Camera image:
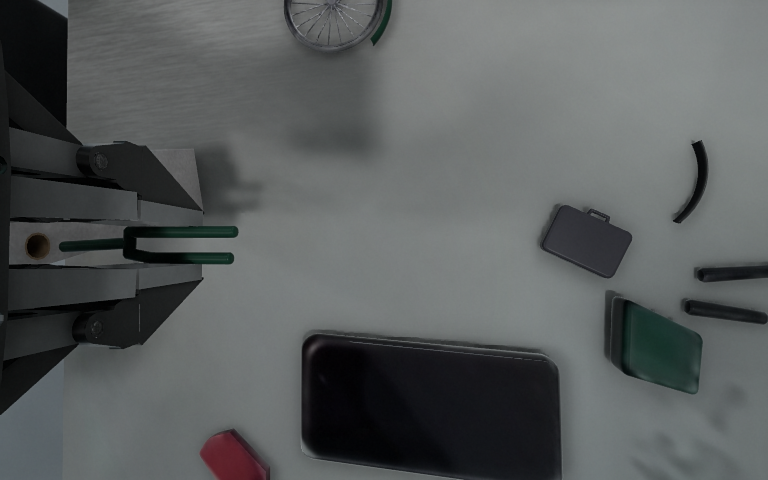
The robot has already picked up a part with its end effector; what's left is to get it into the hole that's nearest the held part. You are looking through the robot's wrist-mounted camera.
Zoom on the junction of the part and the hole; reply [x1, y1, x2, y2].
[0, 150, 160, 310]
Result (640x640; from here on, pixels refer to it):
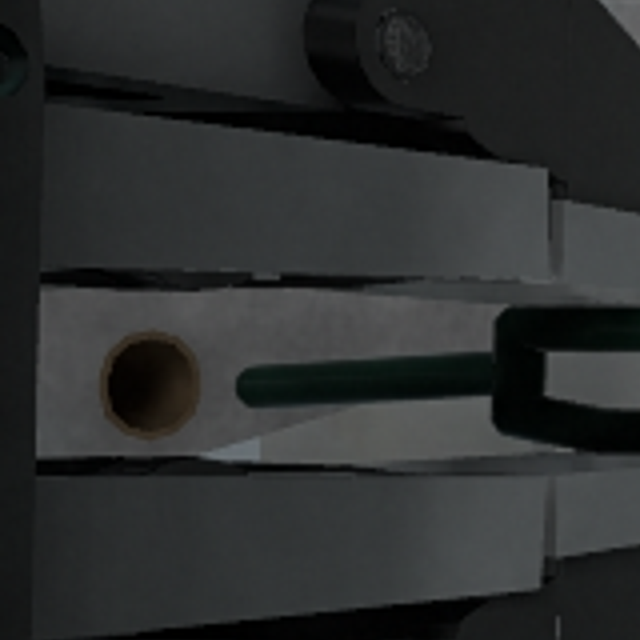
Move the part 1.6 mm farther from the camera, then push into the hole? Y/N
Yes. It's already straight, so go ahead.
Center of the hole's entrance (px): [151, 385]
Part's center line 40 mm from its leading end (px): [607, 384]
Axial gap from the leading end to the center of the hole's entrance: 13.1 mm
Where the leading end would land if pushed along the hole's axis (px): [136, 388]
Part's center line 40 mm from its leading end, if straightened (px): [612, 382]
